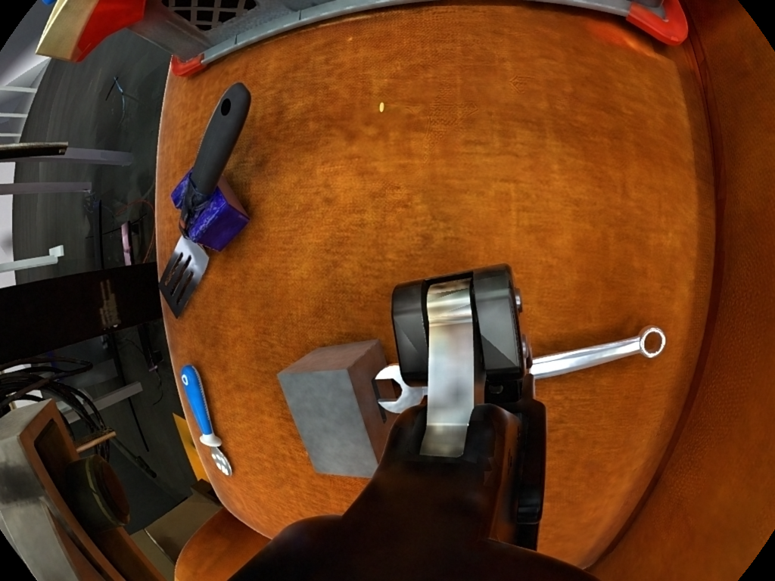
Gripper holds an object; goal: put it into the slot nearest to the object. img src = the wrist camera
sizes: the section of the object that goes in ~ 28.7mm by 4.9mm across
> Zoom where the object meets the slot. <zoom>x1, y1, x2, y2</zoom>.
<zoom>330, 320, 440, 430</zoom>
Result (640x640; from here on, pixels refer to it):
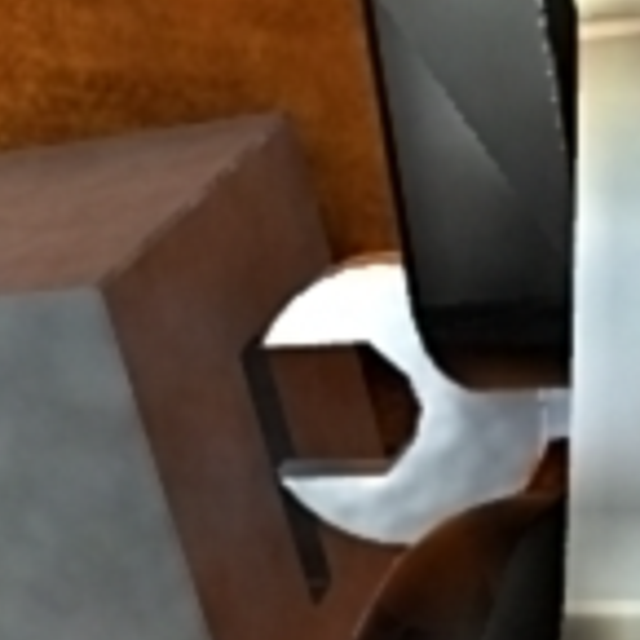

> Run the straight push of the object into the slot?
Not yet. Tilt the object's rear end 6 degrees toward the viewer, pivoting on its leading end. Turn it 9 degrees anticlockwise, as seen from its rear end. Shift the object 6.1 mm toward the bottom of the picture and 4.5 mm away from the viewer. Then push it straight in.

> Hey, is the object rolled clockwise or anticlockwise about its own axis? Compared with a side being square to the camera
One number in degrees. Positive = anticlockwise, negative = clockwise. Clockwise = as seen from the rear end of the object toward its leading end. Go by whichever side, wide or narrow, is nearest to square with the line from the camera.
17

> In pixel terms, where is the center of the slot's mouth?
(287, 472)

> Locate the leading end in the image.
(269, 412)

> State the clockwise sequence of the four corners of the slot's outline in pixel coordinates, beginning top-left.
(260, 328), (333, 581), (314, 611), (238, 353)

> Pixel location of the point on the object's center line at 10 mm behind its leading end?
(368, 403)

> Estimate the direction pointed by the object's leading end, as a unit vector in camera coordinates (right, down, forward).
[-0.95, 0.18, 0.26]

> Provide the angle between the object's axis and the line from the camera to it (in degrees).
70

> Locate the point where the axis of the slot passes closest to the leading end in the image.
(293, 472)

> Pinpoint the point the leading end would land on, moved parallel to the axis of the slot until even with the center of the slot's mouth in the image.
(263, 412)

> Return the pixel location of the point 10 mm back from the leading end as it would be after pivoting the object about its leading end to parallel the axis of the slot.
(365, 405)

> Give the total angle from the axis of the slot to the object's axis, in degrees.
6
